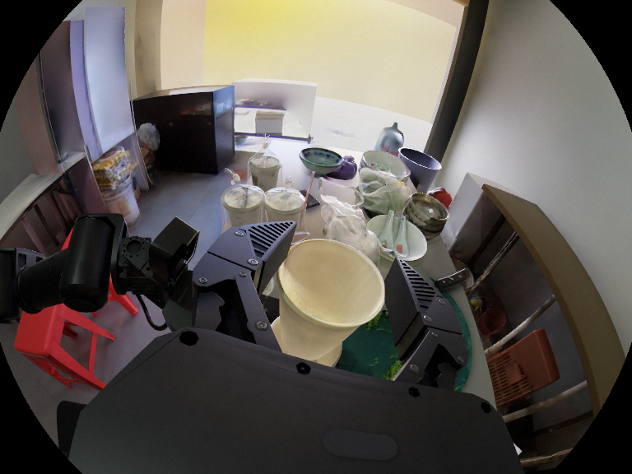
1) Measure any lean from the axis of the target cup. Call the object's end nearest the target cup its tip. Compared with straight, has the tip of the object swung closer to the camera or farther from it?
closer

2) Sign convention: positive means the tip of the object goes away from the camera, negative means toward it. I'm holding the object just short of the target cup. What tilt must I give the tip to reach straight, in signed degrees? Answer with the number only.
5

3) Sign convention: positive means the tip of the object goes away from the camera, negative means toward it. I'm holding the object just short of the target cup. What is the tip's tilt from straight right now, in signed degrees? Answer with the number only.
-5

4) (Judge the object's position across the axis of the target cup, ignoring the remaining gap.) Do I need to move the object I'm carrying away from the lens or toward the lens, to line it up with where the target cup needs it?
I need to move it toward the lens.

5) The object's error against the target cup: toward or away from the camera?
Away

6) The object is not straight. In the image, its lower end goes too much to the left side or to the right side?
left

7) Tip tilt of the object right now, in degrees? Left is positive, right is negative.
+4°
